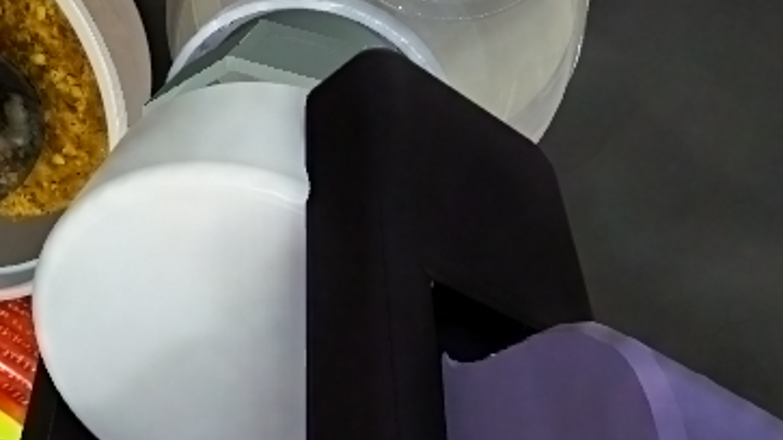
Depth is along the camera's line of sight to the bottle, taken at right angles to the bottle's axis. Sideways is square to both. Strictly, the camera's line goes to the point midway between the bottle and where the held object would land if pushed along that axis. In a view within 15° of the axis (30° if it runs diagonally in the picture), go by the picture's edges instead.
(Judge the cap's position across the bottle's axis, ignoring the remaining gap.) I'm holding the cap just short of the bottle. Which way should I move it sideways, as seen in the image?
Left.
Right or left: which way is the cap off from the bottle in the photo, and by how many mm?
Right, 4.1 mm
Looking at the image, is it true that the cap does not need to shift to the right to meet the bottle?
Yes
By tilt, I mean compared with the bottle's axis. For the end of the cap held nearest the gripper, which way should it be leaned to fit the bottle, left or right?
left
